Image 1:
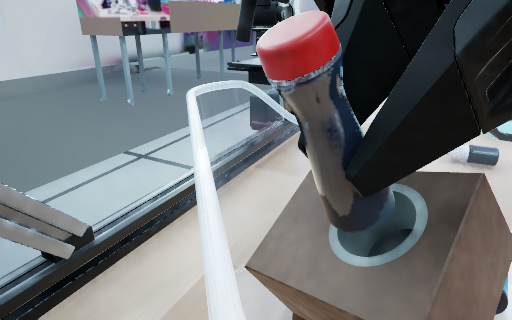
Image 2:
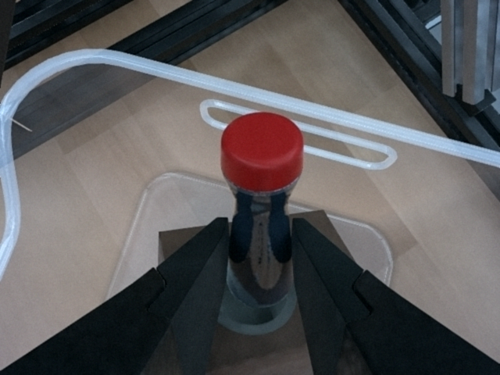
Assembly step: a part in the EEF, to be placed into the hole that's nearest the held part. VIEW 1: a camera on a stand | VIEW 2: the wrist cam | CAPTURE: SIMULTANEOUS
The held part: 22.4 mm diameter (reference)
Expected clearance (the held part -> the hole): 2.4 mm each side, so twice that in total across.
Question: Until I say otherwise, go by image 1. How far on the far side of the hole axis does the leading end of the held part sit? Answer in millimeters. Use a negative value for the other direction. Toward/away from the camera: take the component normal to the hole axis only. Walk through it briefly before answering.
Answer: Image 1: leading end at [359, 206], hole at [374, 221]
Image 2: leading end at [259, 276], hole at [249, 288]
Let g be the gap along the axis, d the offset away from image 1's camera, and s the offset to the right in image 1
s ≈ -1.0 mm
In image 1 it looks 6.5 mm out along the axis: 0.72 g + 0.7 d = 6.5
In image 2 it looks 2.2 mm across the axis (right is positive): 1.0 d - 0.06 s = 2.2
Solving: g = 6.9 mm, d = 2.1 mm
Answer: 2.1
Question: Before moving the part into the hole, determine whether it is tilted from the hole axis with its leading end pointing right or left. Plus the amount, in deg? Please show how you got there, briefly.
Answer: Leading end at [359, 206]
50 mm back along its center line: [308, 77]
If it were straight, that would be at [273, 87]
The difference has a component of 33.4 px right
At about 3.97 px/mm, that's 33.4 / 3.97 = 8.4 mm
Its tail end leans asin(8.4 / 50) = 10° that way, so its leading end points left
Answer: left, 10°
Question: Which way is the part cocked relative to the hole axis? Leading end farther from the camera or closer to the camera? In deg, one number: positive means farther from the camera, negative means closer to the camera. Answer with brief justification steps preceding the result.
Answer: If it were straight, the part would be seen about 49° from end-on
It's seen about 42° from end-on
Its tail end leans 49 - 42 = 7° closer to the camera, so its leading end points farther from the camera
Answer: 7
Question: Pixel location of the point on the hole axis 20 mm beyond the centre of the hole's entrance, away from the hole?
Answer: [345, 181]
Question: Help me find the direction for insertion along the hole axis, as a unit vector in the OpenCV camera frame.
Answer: [0.59, 0.69, 0.42]
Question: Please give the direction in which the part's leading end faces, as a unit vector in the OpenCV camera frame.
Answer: [0.42, 0.71, 0.56]
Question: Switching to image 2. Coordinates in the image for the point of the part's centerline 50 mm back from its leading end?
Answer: [261, 176]
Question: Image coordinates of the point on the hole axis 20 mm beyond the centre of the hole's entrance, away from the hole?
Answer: [260, 253]
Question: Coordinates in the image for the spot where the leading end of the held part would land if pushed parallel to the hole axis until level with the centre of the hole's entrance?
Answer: [255, 288]
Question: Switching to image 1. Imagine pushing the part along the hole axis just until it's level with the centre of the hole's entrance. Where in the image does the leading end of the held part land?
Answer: [368, 219]
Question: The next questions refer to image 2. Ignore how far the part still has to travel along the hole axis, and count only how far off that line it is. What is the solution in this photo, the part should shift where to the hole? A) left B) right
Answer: A
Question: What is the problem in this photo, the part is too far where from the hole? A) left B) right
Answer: B
